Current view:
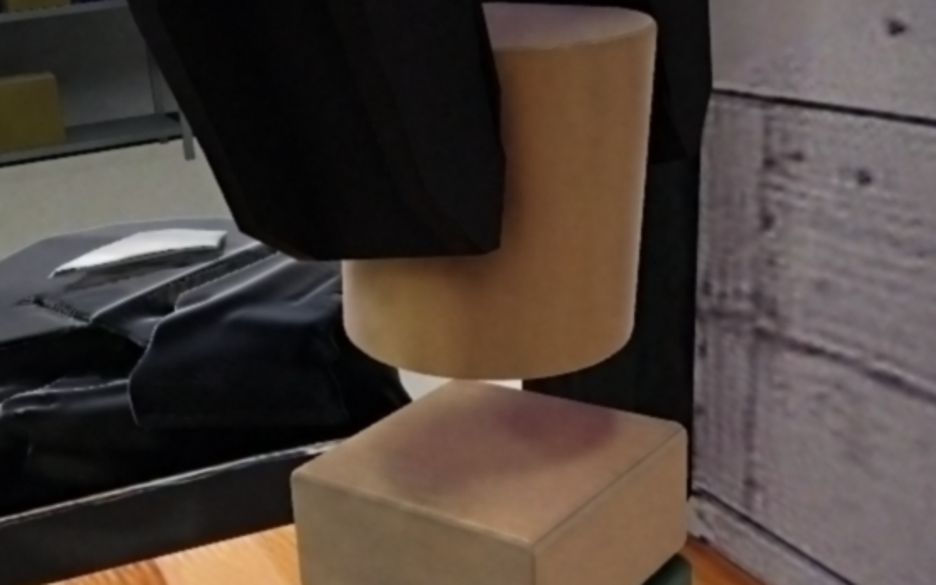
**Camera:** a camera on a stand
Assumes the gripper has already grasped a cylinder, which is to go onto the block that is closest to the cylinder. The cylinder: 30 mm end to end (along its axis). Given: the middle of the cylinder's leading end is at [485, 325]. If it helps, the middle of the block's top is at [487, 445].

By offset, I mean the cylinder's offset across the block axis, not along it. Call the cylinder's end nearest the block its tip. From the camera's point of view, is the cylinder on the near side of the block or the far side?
The far side.
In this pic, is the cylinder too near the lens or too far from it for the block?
Too far
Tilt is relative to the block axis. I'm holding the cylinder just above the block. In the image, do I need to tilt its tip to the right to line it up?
Yes
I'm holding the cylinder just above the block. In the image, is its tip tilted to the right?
No
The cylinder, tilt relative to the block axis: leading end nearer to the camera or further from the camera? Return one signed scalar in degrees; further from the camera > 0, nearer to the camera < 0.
2
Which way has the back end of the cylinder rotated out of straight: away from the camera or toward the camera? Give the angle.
Toward the camera, 2°
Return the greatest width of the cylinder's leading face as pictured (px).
289 px
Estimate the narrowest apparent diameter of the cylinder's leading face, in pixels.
105 px
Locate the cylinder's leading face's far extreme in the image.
[483, 278]
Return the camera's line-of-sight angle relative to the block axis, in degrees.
65°
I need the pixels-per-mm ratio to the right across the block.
10.0
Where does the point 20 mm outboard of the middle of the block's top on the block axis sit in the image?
[479, 255]
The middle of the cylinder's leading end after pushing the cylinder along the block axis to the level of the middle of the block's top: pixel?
[489, 423]
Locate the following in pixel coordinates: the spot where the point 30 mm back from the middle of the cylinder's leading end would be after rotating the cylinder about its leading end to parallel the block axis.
[472, 21]
